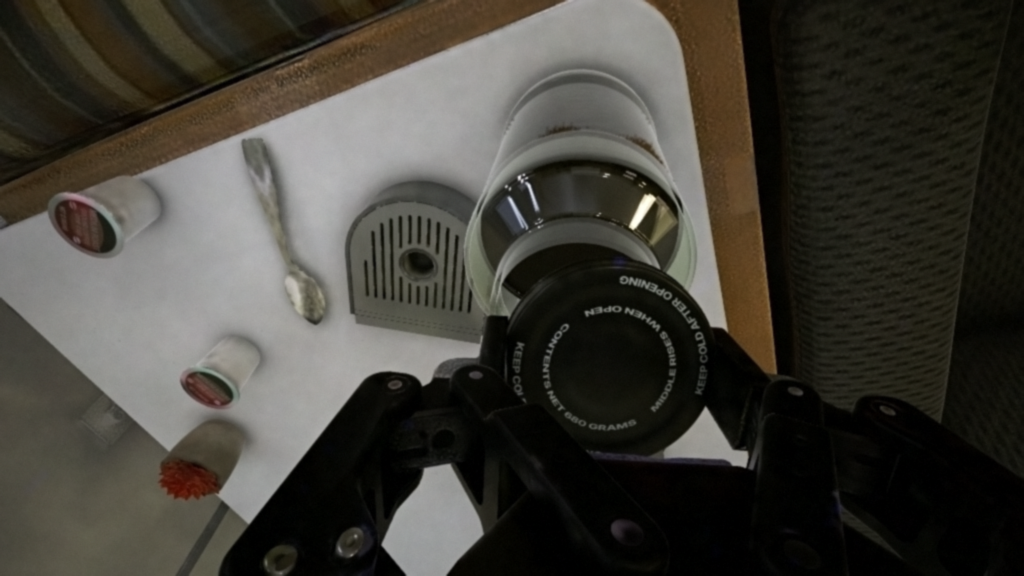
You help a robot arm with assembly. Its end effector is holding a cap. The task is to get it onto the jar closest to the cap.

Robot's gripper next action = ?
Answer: Swing the cap's tail end 7.9° left and 20.7° to the far side, pivoting on its leading end. Shift the cap 8.3 mm left and 7.7 mm to the near side. Then slide it straight on.
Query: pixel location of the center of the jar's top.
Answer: (577, 314)
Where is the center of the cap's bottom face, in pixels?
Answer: (603, 359)
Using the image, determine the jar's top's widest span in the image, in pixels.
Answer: 178 px
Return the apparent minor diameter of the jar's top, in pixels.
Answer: 141 px
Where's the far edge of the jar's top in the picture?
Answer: (580, 379)
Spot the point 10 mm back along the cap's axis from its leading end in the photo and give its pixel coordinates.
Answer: (609, 371)
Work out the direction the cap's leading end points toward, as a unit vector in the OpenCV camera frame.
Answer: [0.00, -0.23, 0.97]
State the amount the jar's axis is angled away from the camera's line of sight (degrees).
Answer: 37.3°
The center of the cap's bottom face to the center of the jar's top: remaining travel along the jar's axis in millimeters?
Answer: 13.8 mm
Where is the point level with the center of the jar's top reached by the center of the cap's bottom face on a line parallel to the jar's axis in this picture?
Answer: (602, 331)
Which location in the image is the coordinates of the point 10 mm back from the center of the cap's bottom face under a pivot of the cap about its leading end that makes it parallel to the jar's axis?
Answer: (605, 381)
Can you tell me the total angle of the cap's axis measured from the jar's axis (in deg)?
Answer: 22.1°
